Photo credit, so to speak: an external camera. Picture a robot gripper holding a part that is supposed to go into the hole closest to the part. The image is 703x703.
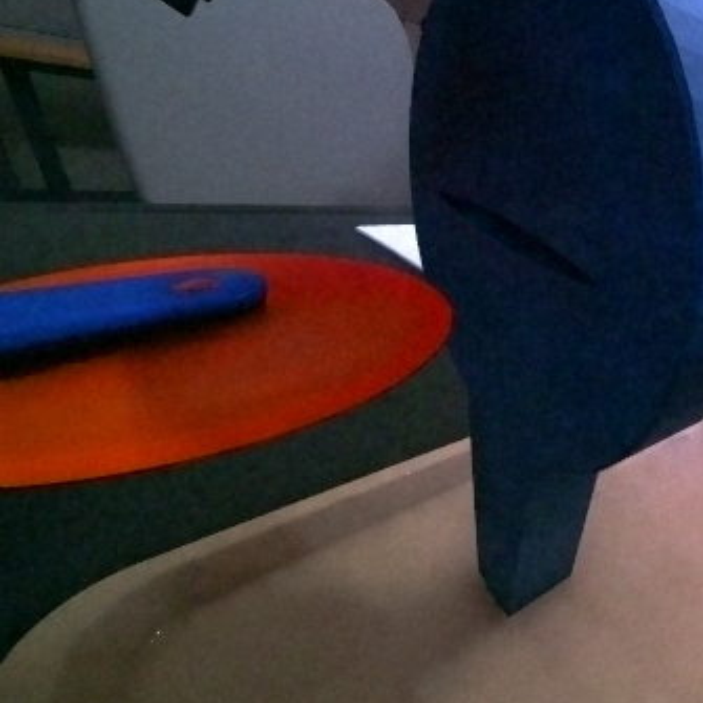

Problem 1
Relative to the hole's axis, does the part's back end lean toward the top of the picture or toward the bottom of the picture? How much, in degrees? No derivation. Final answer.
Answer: Down, 3 deg

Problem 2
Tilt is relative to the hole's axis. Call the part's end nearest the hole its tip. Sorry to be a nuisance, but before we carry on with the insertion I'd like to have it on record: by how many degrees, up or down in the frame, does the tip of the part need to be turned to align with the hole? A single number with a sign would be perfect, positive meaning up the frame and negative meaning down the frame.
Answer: -3°

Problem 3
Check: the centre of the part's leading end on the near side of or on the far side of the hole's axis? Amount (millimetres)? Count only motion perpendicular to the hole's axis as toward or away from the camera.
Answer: Far side, 14.5 mm

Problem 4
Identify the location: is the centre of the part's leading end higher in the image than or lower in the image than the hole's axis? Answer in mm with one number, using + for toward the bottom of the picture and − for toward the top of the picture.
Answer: 10.1

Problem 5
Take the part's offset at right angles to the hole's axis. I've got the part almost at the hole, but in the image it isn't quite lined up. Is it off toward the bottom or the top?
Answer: bottom

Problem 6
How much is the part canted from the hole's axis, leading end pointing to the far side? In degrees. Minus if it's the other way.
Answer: -2

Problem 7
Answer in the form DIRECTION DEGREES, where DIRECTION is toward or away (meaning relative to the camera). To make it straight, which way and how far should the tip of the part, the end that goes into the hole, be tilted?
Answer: away 2
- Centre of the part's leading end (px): (438, 292)
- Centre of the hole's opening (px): (503, 230)
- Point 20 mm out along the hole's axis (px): (364, 232)
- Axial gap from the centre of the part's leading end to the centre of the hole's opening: 6.8 mm
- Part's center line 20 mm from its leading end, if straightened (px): (301, 307)
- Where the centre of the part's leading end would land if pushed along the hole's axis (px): (475, 288)
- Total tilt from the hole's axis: 3 deg
